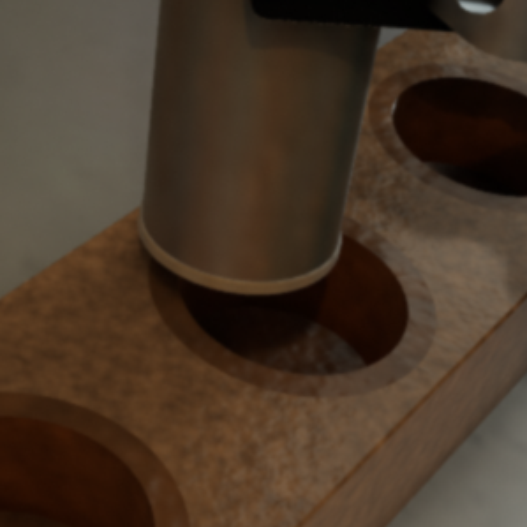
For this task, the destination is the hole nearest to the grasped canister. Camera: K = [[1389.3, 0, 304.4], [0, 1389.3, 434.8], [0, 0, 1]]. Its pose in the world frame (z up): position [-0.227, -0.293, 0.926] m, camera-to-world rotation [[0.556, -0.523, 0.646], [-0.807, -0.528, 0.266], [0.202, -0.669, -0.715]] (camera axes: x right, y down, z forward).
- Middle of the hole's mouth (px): (294, 291)
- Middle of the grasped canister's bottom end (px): (239, 234)
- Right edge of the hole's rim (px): (408, 319)
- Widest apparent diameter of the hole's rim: 235 px
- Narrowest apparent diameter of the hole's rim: 151 px
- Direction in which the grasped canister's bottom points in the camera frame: [-0.15, 0.73, 0.66]
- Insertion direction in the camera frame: [-0.20, 0.67, 0.72]
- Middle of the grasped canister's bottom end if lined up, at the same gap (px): (303, 258)
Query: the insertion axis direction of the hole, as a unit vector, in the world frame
[0.00, 0.00, -1.00]
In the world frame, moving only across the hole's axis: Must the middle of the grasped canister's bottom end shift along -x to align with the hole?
No
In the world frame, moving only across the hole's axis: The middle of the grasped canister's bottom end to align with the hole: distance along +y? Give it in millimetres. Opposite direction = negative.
-10.7
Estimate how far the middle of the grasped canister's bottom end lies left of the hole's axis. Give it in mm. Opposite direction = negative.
11.0
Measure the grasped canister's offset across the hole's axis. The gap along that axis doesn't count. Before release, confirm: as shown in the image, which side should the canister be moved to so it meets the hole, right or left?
Right
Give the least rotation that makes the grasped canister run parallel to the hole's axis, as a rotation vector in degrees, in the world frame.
[5, -2, 0]
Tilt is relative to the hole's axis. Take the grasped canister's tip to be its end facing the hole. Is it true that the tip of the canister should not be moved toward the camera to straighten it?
Yes
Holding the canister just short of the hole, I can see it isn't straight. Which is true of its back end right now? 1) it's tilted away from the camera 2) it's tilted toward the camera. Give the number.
1
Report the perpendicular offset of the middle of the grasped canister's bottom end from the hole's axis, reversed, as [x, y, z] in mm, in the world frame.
[3.0, -10.7, 0.0]
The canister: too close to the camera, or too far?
Too far
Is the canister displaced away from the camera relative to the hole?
Yes
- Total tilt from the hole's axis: 5.4°
